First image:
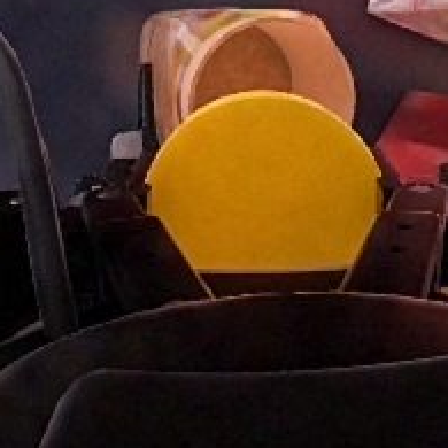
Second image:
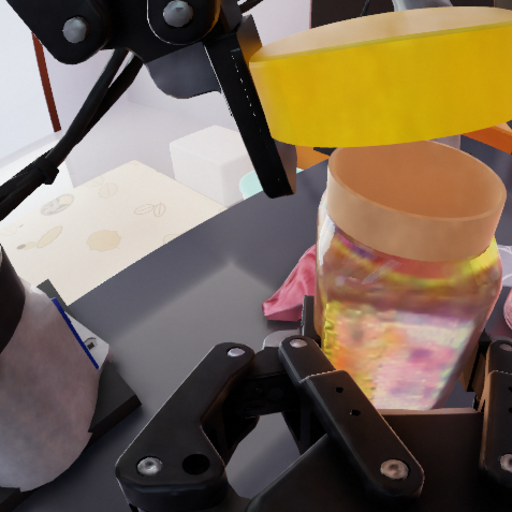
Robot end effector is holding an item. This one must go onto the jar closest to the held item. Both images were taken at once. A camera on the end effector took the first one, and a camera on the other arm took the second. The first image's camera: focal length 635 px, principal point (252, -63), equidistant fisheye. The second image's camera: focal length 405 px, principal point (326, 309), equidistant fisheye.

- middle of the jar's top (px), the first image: (275, 104)
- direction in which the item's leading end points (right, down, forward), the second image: [0.24, 0.70, 0.68]
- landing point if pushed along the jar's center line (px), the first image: (234, 175)
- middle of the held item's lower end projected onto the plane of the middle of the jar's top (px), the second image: (384, 204)
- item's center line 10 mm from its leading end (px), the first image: (263, 210)
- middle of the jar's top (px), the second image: (419, 169)
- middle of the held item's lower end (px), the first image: (262, 201)
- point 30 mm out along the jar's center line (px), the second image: (435, 72)
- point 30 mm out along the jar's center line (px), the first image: (312, 118)
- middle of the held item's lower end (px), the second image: (400, 92)
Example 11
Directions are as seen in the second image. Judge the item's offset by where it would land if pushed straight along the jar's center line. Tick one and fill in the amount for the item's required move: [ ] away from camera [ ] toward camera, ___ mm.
Away from camera, 24.1 mm
